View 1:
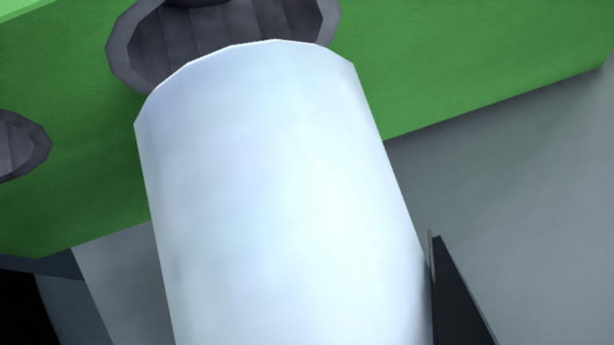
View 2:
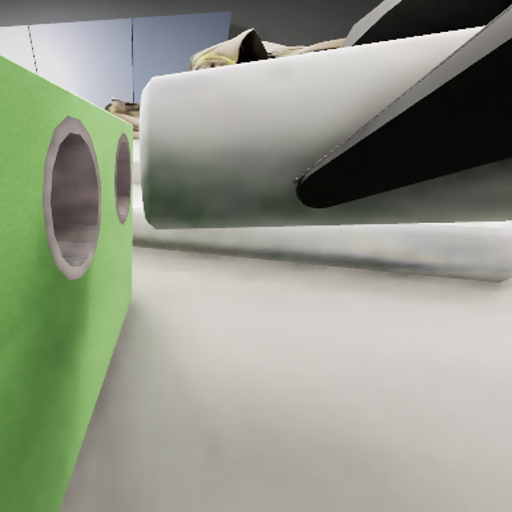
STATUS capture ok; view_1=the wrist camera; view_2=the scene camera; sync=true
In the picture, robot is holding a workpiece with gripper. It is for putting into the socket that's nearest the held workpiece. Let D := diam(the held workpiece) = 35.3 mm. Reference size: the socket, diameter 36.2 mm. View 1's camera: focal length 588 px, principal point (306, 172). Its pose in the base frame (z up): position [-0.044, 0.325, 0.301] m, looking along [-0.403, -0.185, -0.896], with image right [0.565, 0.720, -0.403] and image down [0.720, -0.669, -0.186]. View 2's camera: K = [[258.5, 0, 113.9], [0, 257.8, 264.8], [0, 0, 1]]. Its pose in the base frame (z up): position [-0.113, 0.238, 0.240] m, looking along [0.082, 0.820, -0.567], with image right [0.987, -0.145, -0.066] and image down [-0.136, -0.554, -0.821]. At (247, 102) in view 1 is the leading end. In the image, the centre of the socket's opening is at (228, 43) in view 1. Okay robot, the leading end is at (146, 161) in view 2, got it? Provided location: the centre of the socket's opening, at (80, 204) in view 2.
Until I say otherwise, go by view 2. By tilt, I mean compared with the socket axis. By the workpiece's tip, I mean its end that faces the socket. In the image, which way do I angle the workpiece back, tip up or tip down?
Tip up
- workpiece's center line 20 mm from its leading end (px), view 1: (280, 218)
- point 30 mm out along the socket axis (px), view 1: (267, 191)
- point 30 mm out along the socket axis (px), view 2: (188, 206)
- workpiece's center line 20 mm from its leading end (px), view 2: (227, 154)
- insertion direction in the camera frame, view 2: [-0.97, -0.07, 0.22]
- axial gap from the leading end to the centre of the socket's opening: 18.4 mm
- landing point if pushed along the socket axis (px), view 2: (81, 162)
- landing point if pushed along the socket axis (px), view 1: (221, 7)
